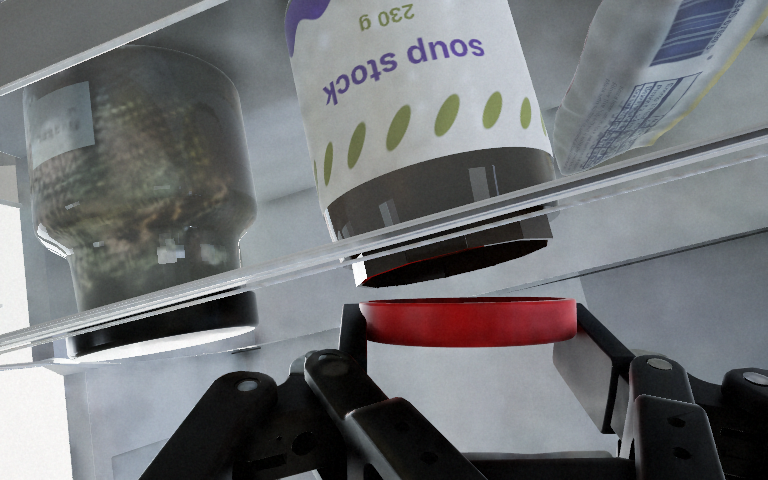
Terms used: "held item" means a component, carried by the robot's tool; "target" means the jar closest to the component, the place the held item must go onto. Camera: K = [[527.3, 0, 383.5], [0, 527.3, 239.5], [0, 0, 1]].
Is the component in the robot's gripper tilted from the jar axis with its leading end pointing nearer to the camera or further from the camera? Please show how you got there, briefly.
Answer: If it were straight, the component would be seen about 87° from end-on
It's seen about 92° from end-on
Its back end leans 92 - 87 = 5° further from the camera, so its leading end points nearer to the camera
=> nearer
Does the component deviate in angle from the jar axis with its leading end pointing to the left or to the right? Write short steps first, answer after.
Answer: Leading end at [464, 299]
10 mm back along its center line: [465, 332]
If it were straight, that would be at [471, 332]
The difference has a component of 6.4 px to the left
At about 3.34 px/mm, that's 6.4 / 3.34 = 1.9 mm
Its back end leans asin(1.9 / 10) = 11° that way, so its leading end points to the right
=> right
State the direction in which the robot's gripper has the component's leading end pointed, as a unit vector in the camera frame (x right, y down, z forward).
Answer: [-0.02, -1.00, 0.09]
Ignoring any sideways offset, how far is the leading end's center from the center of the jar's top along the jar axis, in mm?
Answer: 9.3 mm
